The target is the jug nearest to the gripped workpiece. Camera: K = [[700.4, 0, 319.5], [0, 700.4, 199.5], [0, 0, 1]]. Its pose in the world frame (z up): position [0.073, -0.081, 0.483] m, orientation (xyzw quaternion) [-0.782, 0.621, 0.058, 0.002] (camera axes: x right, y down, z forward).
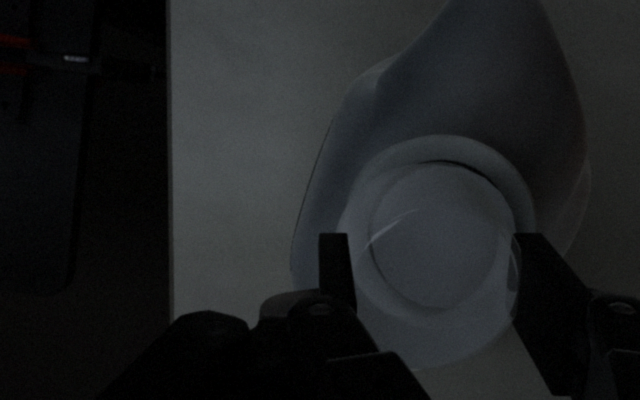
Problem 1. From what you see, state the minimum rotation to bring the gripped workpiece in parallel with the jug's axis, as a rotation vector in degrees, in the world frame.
[-10, 14, 0]
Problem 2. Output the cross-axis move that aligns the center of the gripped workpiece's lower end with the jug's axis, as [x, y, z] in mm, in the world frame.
[2.8, -7.0, 0.0]
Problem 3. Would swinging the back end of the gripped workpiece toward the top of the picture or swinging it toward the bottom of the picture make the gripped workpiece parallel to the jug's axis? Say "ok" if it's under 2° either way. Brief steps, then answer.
Leading end at x=418, y=245
20 mm back along its center line: x=430, y=278
If it were straight, that would be at x=421, y=256
The difference has a component of 22.9 px toward the bottom of the picture
At about 4.11 px/mm, that's 22.9 / 4.11 = 5.6 mm
Its back end leans asin(5.6 / 20) = 16° that way, so its leading end points toward the top of the picture
Answer: Up
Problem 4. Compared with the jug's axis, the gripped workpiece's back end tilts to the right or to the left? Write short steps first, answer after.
Leading end at x=418, y=245
20 mm back along its center line: x=430, y=278
If it were straight, that would be at x=421, y=256
The difference has a component of 8.8 px to the right
At about 4.19 px/mm, that's 8.8 / 4.19 = 2.1 mm
Its back end leans asin(2.1 / 20) = 6° that way, so its leading end points to the left
Answer: Right
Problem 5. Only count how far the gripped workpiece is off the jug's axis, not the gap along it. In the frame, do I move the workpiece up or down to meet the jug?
up
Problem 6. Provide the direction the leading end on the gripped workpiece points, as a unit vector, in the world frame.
[0.25, 0.16, -0.95]
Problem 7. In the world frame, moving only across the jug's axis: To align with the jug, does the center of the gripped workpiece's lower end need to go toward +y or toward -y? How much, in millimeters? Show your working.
Move to the right ≈ 7.4 mm, along [0.22, -0.97, 0.00]
Move toward the bottom of the picture ≈ -1.2 mm, along [-0.97, -0.22, 0.00]
y: 7.4 × -0.97 + -1.2 × -0.22 = -6.9 mm
Answer: -y, 6.9 mm
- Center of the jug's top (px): x=443, y=237
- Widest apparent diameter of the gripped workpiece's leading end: 170 px
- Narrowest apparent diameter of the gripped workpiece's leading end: 153 px
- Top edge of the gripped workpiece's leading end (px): x=422, y=163
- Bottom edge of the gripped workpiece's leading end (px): x=413, y=320
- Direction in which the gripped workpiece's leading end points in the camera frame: [-0.02, -0.34, 0.94]
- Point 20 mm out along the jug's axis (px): x=450, y=247
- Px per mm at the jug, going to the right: 3.6
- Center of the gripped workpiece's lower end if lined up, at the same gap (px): x=446, y=241
